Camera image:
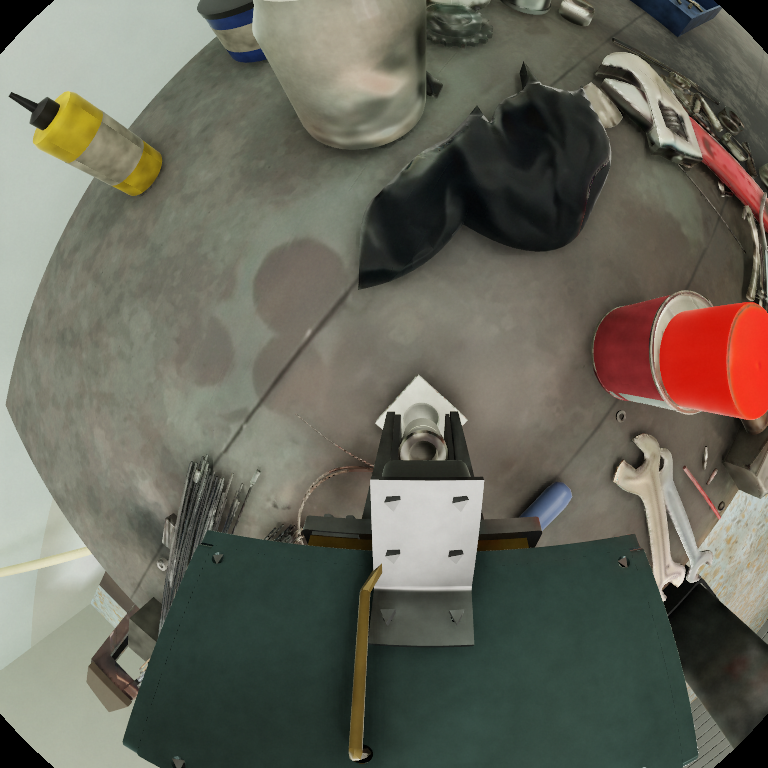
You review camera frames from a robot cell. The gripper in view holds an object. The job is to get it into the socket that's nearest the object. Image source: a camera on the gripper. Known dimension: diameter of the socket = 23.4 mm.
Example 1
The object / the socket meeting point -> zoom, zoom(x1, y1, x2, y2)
zoom(370, 390, 470, 490)
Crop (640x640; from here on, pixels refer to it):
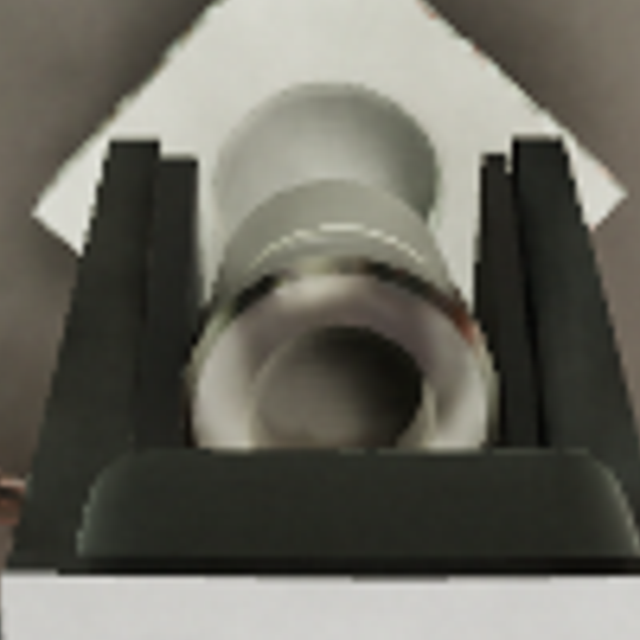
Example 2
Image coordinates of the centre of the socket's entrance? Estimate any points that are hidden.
(327, 197)
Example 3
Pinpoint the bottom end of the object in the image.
(332, 295)
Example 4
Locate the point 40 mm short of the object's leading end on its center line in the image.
(343, 400)
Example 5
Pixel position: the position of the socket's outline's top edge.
(328, 80)
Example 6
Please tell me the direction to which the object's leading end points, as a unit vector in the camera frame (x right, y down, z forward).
[0.09, -0.03, 1.00]
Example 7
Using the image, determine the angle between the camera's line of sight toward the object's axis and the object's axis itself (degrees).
11 deg
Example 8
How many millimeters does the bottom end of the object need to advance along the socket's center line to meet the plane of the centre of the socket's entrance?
Unclear when looking along the axis: probably 13 to 36 mm. A look from the side would settle it.
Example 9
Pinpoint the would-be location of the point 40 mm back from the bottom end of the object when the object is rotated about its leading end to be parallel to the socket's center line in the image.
(340, 419)
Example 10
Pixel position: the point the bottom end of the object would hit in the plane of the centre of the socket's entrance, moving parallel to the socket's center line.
(328, 230)
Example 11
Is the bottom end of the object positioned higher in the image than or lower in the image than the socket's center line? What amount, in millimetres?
Lower, 3.4 mm
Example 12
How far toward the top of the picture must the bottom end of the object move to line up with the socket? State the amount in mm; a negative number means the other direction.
3.4
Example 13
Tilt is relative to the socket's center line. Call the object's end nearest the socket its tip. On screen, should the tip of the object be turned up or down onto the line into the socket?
up
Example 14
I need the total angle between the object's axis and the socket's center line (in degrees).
2 deg
